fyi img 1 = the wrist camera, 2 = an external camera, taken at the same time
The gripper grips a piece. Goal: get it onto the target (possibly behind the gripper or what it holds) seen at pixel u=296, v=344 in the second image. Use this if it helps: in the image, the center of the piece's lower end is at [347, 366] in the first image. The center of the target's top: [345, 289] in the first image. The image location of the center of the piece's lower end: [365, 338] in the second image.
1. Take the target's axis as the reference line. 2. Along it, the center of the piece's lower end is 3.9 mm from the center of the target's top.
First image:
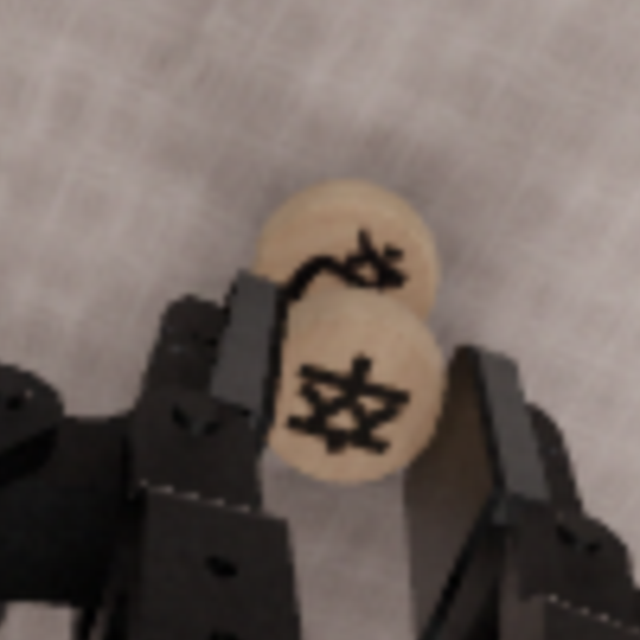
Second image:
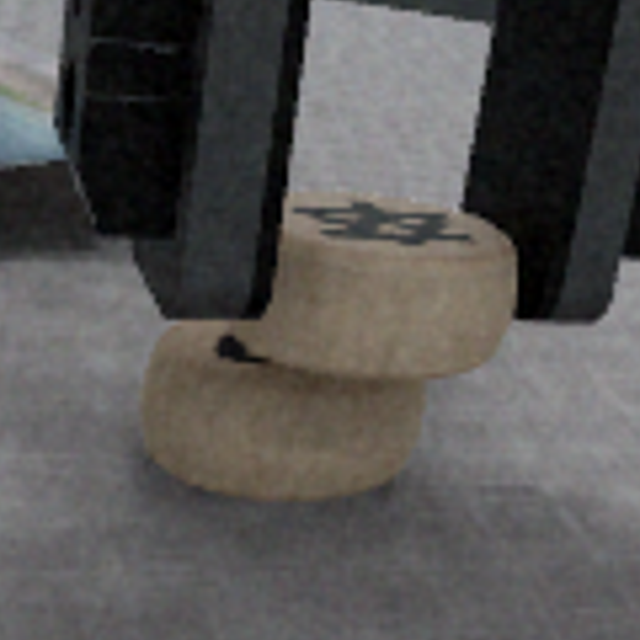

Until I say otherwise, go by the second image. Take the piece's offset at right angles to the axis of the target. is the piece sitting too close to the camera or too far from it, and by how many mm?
too close to the camera, 7 mm
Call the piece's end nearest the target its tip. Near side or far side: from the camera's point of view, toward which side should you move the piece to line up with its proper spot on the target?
Far side
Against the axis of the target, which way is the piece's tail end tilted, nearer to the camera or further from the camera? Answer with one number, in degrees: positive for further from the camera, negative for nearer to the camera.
0.6
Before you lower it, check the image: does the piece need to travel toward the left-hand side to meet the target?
Yes
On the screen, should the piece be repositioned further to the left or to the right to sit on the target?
It should be repositioned further to the left.
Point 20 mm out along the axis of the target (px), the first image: [347, 357]
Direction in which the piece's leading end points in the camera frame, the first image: [0.05, -0.48, 0.88]
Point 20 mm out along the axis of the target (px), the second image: [329, 136]
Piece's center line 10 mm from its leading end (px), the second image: [381, 230]
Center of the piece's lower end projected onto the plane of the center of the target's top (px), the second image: [358, 378]
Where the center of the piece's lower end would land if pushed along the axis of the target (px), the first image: [346, 353]
